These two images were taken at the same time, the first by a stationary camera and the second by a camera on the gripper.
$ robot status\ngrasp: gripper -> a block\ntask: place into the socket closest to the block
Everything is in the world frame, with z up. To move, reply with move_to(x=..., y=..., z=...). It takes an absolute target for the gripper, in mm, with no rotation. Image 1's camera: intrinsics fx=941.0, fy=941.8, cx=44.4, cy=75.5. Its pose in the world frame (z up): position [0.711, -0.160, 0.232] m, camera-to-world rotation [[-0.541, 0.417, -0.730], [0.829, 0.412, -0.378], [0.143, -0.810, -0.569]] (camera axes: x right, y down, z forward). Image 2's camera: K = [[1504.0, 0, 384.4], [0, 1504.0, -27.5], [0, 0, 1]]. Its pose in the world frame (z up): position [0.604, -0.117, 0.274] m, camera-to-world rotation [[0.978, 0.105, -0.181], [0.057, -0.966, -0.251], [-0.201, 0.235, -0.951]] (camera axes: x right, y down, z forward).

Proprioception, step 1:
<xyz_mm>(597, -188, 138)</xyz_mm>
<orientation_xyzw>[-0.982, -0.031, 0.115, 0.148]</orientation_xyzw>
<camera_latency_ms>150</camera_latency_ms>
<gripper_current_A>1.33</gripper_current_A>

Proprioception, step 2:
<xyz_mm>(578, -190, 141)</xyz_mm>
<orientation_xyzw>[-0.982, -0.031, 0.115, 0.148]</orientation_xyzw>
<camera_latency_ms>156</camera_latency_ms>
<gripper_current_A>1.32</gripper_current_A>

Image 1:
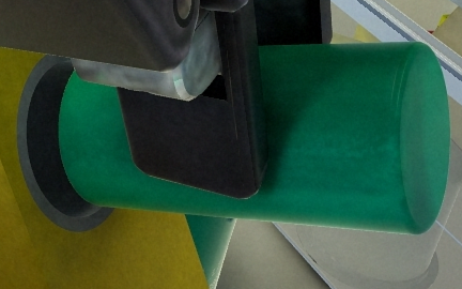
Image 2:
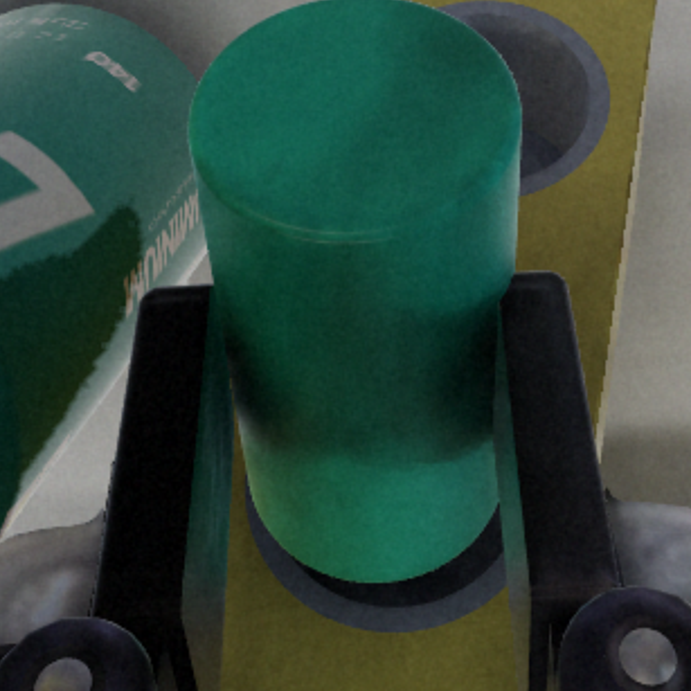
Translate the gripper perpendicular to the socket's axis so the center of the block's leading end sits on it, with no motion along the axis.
move_to(x=580, y=-189, z=140)
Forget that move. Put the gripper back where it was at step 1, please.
move_to(x=597, y=-188, z=138)
